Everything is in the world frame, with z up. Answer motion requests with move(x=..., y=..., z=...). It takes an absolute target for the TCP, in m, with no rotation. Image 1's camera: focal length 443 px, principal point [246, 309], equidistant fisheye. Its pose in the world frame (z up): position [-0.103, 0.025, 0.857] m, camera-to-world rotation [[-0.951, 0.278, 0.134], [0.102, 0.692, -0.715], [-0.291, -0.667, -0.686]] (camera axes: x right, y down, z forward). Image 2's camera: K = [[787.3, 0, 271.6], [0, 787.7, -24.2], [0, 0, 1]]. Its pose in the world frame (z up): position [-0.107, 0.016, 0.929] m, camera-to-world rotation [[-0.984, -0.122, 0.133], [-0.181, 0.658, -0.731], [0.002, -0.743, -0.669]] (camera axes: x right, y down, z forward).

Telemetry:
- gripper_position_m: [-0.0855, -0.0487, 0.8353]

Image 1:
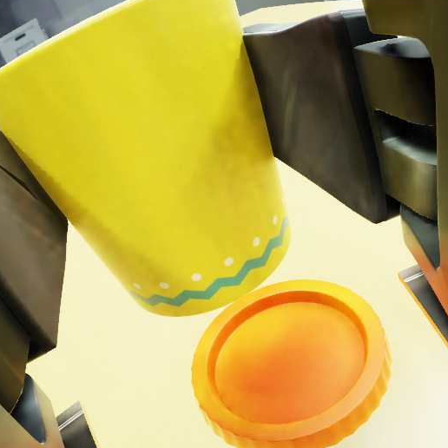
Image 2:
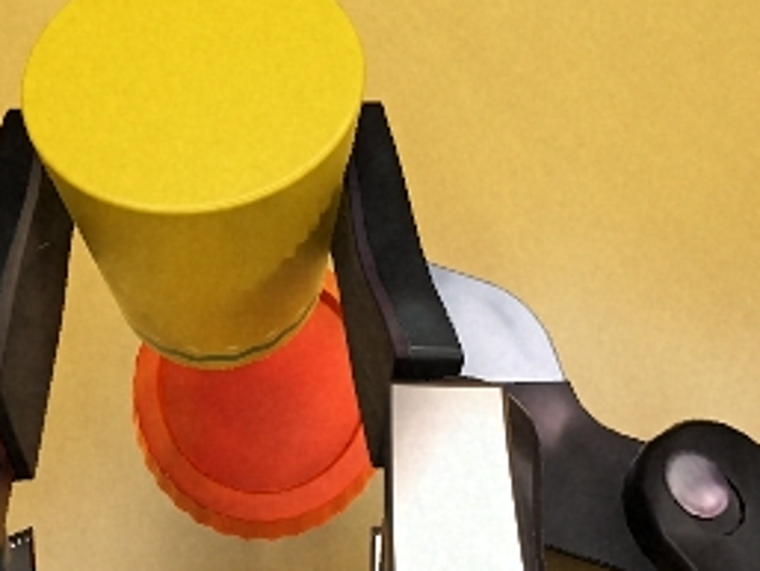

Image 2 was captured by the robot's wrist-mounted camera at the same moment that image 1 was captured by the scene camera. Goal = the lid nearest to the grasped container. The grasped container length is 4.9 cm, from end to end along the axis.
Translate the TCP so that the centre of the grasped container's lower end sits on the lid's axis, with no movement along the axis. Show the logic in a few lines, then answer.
Now at [-0.0855, -0.0487, 0.8353]
Move by [-0.0077, 0.0035, 0.0000]
x: -0.0855 - 0.0077 = -0.0932
y: -0.0487 + 0.0035 = -0.0452
z: 0.8353 + 0.0000 = 0.8353
So: move(x=-0.0932, y=-0.0452, z=0.8353)
